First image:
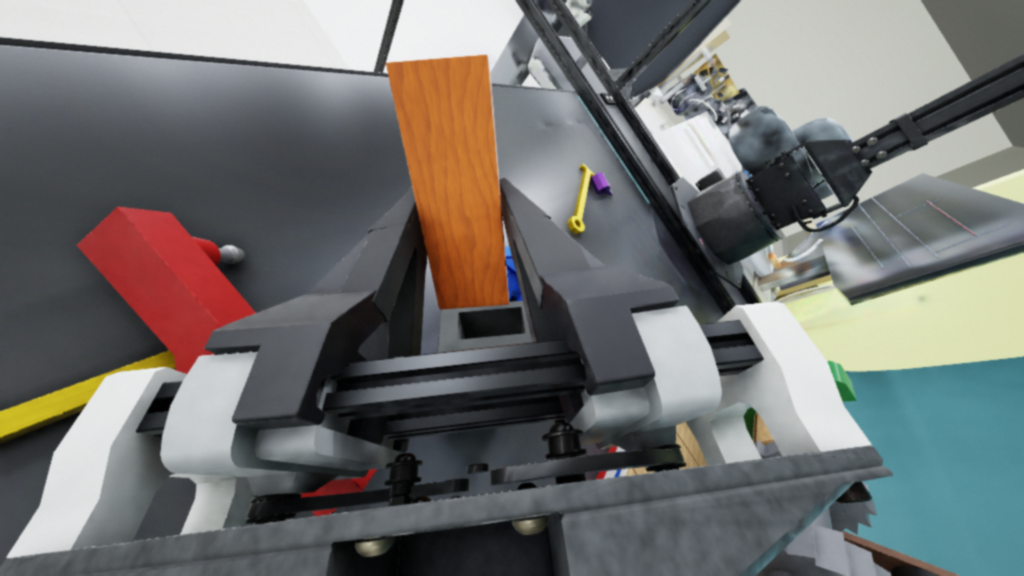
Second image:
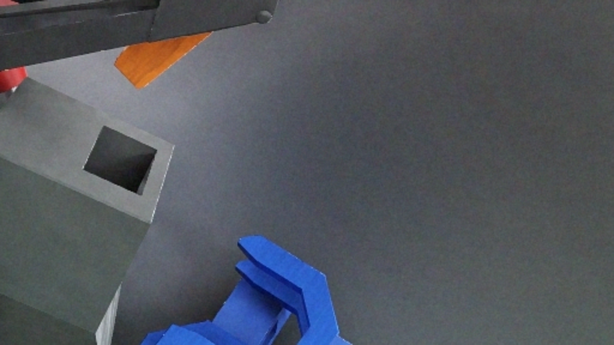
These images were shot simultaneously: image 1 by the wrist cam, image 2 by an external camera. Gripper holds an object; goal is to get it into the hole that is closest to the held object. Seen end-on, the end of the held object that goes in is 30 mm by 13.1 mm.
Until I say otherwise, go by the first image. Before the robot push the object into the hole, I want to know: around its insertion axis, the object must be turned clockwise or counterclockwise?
Counterclockwise

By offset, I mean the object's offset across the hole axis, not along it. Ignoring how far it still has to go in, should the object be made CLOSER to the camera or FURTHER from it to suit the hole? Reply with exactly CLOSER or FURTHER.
FURTHER

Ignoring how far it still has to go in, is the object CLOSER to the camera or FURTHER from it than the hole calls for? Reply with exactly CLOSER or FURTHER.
CLOSER

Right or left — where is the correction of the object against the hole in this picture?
Right

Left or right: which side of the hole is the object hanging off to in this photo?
left

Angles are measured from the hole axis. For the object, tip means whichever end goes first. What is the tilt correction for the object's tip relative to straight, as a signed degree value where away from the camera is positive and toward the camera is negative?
+21°

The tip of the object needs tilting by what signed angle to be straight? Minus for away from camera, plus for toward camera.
-21°
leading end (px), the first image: x=475, y=302
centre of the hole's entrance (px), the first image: x=490, y=322
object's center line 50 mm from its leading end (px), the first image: x=458, y=184
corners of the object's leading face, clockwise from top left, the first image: x=443, y=299, x=508, y=294, x=509, y=305, x=439, y=310
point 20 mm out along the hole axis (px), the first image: x=487, y=297
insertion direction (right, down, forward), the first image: [0.03, 0.69, 0.72]
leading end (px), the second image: x=135, y=63
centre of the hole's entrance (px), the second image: x=121, y=158
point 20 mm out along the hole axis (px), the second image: x=150, y=100
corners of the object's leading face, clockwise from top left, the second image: x=131, y=37, x=155, y=63, x=138, y=91, x=112, y=63
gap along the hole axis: 26.1 mm
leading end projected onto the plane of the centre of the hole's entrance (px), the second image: x=98, y=140
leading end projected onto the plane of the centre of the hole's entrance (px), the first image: x=481, y=336

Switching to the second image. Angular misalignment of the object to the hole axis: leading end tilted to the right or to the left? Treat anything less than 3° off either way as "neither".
left

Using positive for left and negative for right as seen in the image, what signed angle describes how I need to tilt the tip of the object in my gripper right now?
-21°
